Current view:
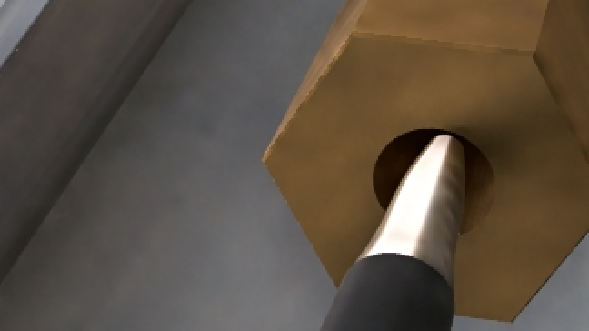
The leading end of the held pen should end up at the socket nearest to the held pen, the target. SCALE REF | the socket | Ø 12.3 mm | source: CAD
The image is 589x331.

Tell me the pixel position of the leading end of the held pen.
[446, 148]

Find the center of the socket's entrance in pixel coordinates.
[434, 184]

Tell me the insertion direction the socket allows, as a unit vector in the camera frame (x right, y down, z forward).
[0.15, -0.41, 0.90]

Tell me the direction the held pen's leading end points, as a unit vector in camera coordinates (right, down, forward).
[0.18, -0.50, 0.85]

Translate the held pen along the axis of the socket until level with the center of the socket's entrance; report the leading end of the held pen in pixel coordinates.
[448, 142]

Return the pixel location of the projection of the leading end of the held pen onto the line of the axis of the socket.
[432, 189]

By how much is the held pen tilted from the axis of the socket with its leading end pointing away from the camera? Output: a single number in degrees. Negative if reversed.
-6

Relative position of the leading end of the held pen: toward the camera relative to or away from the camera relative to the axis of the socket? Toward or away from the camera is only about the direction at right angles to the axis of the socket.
toward

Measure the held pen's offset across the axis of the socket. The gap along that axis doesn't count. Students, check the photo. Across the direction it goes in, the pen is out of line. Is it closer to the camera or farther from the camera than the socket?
Closer

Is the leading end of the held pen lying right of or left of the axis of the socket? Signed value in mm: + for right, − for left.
0.1

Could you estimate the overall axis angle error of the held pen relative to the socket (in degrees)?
6 degrees
